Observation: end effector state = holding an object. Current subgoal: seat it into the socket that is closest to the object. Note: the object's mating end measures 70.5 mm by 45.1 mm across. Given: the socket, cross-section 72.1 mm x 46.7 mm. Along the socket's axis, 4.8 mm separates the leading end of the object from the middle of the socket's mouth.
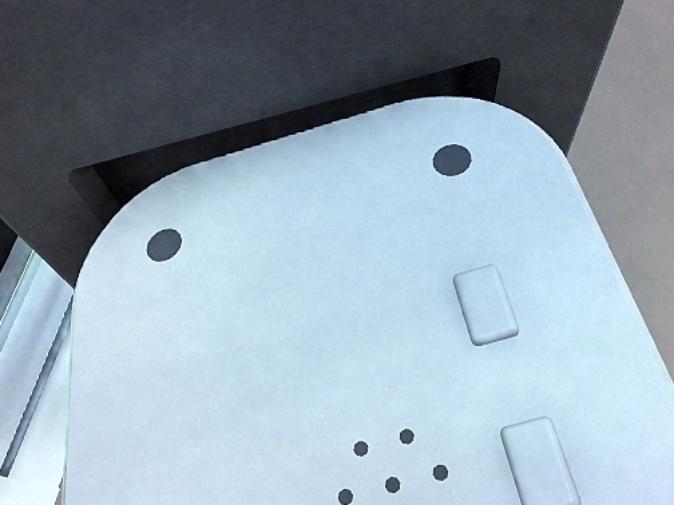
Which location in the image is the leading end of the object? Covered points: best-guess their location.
[328, 204]
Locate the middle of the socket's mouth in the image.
[306, 188]
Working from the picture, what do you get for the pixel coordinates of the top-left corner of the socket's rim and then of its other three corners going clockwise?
[61, 172], [503, 54], [476, 199], [154, 291]
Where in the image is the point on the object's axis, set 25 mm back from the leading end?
[353, 326]
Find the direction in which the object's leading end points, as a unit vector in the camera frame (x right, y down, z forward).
[-0.19, -0.80, 0.57]
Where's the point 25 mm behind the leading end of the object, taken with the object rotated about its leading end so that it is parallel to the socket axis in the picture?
[368, 328]
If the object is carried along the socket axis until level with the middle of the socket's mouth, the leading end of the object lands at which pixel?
[321, 183]
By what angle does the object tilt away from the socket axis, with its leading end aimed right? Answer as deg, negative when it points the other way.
5
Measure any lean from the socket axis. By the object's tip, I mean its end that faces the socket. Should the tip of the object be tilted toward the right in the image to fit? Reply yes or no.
no
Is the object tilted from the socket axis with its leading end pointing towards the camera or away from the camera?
Away
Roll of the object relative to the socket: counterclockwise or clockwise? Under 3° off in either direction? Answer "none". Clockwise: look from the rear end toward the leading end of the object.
Counterclockwise
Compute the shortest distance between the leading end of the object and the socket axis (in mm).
3.0
